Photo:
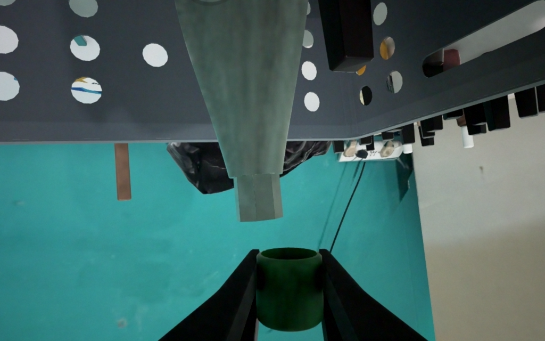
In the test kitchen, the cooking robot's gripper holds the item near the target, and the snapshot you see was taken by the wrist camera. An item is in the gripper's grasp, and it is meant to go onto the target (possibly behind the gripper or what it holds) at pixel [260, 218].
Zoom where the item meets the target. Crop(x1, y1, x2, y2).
crop(200, 151, 390, 341)
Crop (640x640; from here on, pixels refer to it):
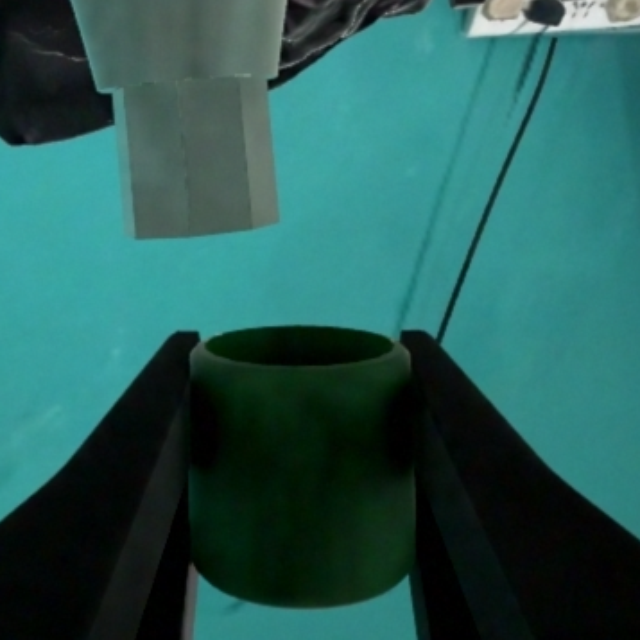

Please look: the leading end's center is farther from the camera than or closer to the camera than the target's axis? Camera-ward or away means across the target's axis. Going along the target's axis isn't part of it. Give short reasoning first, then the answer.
Leading end at (298,343), target at (201,229)
Gap along the axis ≈ 11.5 mm
Pushed straight on, it lands at (288,230)
Its miss has a component of 9.5 px closer to the camera
Scale that way ≈ 0.82 px/mm
Offset = 9.5 / 0.82 = 11.6 mm
Answer: Closer

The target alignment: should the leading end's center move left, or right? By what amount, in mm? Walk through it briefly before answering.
Leading end at (298,343), target at (201,229)
Gap along the axis ≈ 11.5 mm
Pushed straight on, it lands at (288,230)
Its miss has a component of 85.9 px right
Scale that way ≈ 9.14 px/mm
Offset = 85.9 / 9.14 = 9.4 mm
Answer: 9.4 mm left

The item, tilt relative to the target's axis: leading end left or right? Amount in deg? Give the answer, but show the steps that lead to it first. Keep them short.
Leading end at (298,343)
20 mm back along its center line: (301,543)
If it were straight, that would be at (317,543)
The difference has a component of 15.7 px left
At about 9.84 px/mm, that's 15.7 / 9.84 = 1.6 mm
Its tail end leans asin(1.6 / 20) = 5° that way, so its leading end points right
Answer: 5° right

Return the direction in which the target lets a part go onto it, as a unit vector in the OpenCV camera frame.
[-0.09, -0.99, 0.07]

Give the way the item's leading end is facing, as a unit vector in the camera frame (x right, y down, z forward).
[-0.01, -1.00, 0.06]

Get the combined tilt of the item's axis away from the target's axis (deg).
5
